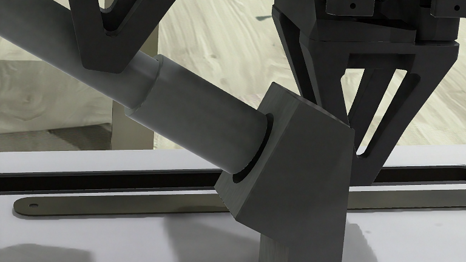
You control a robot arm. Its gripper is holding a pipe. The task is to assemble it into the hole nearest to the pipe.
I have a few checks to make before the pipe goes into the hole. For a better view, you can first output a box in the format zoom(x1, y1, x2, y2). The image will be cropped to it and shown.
zoom(80, 12, 330, 262)
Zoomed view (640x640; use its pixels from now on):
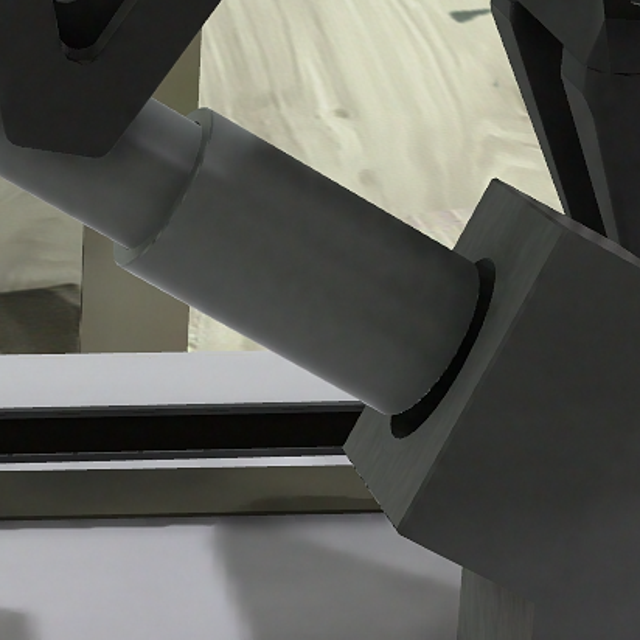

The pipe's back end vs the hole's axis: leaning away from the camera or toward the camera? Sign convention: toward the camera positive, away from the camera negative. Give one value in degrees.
7

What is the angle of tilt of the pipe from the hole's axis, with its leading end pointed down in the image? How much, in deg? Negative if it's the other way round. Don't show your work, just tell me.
2

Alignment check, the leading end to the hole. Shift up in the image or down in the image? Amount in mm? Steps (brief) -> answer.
Leading end at (428, 338), hole at (442, 347)
Gap along the axis ≈ 2.6 mm
Pushed straight in, it lands at (443, 345)
Its miss has a component of 2.3 px up in the image
Scale that way ≈ 6.61 px/mm
Offset = 2.3 / 6.61 = 0.3 mm
So: 0.3 mm down
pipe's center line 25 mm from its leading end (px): (291, 260)
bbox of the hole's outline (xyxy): [390, 257, 495, 438]
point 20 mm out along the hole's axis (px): (328, 287)
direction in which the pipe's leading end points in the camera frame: [0.81, 0.47, 0.35]
